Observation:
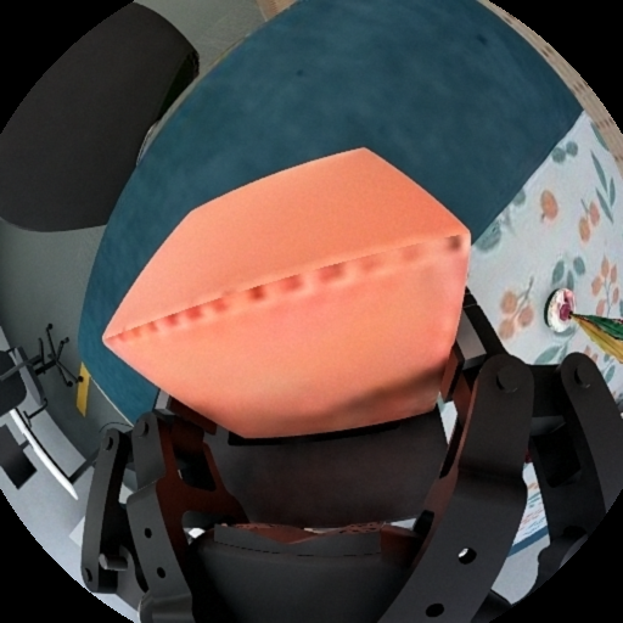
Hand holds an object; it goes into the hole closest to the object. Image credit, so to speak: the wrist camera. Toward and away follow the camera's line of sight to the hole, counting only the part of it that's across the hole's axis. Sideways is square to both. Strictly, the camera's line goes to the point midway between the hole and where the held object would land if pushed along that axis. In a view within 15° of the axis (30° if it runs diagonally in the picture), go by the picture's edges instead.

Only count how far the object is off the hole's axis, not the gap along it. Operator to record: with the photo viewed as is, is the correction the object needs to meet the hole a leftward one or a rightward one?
Leftward
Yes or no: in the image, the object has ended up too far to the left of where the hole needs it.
No
